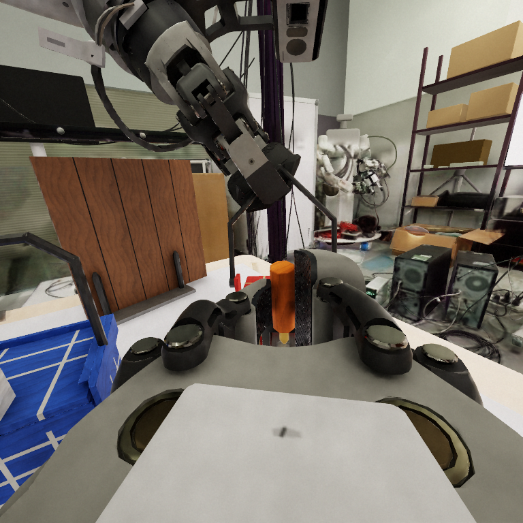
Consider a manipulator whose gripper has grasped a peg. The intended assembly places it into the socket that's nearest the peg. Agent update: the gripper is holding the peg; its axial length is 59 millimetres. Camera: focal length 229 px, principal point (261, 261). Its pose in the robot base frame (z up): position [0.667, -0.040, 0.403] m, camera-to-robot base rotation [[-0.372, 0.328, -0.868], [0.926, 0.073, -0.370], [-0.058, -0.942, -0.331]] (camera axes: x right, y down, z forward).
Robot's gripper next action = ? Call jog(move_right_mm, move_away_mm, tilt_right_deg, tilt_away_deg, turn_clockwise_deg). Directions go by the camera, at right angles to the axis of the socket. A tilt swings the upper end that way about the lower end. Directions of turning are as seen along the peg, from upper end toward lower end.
jog(-0.8, -0.5, 0, 12, 0)

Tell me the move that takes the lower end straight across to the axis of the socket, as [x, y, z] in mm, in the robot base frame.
[0.7, -0.6, 0.0]

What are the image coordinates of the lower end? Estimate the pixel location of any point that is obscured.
(284, 342)

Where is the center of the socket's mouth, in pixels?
(283, 345)

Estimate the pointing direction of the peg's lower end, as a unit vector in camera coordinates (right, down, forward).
[0.07, 0.85, 0.51]

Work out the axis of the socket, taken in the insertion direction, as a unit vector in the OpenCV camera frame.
[0.06, 0.94, 0.33]

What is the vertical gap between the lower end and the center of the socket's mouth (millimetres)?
2 mm

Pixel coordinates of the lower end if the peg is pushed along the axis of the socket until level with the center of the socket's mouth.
(284, 344)
